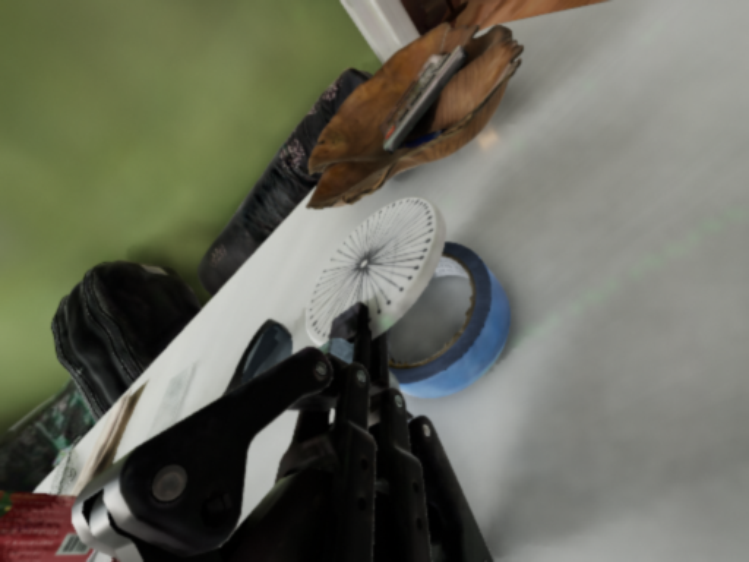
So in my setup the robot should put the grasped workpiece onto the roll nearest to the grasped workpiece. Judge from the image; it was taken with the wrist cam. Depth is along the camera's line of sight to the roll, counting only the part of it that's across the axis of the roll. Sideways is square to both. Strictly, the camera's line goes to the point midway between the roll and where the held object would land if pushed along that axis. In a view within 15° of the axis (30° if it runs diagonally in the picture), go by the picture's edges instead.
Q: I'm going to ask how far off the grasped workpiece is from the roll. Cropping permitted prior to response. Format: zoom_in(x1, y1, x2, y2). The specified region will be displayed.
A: zoom_in(250, 100, 560, 410)
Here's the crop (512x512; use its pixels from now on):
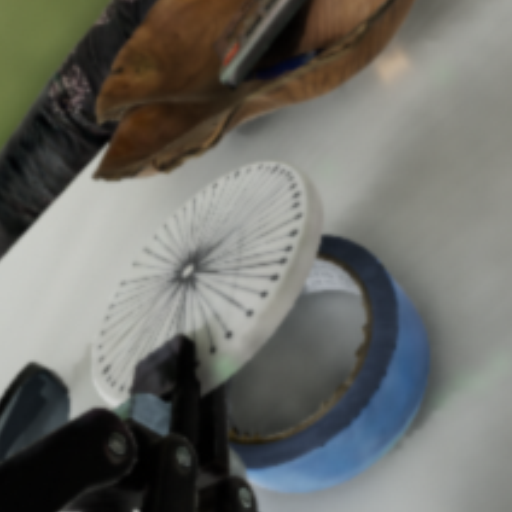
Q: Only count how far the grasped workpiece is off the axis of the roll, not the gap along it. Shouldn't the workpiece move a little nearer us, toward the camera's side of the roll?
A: Yes
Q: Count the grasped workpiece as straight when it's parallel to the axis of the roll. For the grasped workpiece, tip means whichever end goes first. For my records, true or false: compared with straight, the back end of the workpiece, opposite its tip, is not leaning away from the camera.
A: False
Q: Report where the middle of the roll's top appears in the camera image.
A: [269, 339]
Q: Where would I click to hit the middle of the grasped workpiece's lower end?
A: [201, 284]
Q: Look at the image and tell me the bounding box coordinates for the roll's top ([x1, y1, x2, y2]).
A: [172, 233, 397, 470]
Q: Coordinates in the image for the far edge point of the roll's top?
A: [210, 291]
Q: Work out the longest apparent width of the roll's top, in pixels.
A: 262
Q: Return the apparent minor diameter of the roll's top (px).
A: 191
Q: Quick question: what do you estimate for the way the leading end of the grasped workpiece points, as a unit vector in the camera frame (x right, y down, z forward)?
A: [0.67, 0.56, 0.49]
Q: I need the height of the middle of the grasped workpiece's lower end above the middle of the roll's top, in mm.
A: 26.8
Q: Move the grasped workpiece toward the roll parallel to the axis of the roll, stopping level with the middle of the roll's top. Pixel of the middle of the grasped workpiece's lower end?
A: [245, 320]
